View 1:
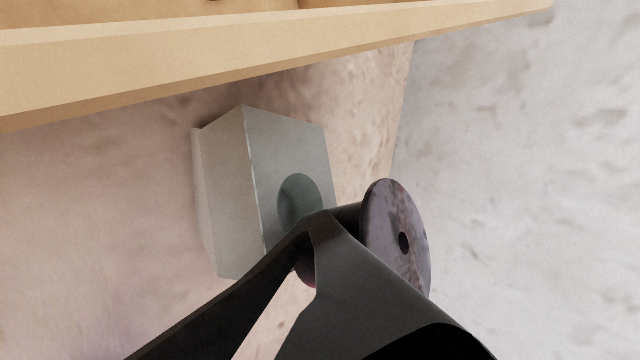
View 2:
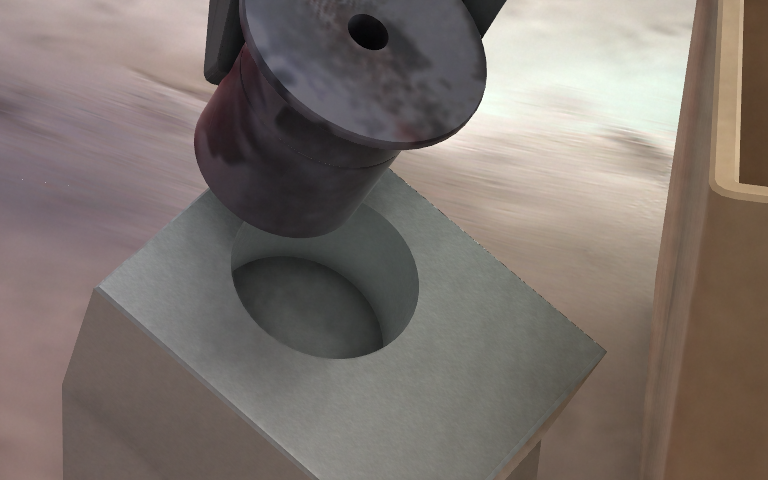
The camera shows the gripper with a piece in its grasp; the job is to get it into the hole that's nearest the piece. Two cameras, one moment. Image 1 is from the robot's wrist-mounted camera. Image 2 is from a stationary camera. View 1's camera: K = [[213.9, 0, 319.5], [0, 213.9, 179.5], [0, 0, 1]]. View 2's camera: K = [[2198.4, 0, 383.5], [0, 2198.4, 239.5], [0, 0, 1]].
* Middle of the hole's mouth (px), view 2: (325, 272)
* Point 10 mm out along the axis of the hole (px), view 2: (338, 246)

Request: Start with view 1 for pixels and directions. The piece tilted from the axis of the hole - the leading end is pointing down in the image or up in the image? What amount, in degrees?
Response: Down, 4°

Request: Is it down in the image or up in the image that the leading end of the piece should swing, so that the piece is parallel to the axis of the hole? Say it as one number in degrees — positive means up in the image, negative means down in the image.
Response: 4

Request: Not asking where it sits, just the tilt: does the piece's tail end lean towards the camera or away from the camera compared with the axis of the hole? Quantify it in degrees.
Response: Towards, 8°

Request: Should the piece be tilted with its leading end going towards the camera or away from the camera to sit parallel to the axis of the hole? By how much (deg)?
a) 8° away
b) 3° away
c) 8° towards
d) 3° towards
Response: c
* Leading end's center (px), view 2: (276, 164)
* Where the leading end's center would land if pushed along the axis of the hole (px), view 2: (266, 189)
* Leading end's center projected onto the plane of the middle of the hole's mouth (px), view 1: (302, 248)
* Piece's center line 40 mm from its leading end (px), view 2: (360, 43)
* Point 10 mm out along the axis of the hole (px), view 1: (317, 205)
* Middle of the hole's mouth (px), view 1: (303, 207)
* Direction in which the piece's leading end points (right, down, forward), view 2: [-0.41, 0.52, 0.75]

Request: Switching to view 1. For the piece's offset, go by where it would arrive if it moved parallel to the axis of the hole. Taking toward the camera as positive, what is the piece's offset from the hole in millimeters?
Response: 1.7 mm
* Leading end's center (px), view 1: (317, 248)
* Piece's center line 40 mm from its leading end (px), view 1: (394, 243)
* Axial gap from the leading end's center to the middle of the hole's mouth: 9.3 mm
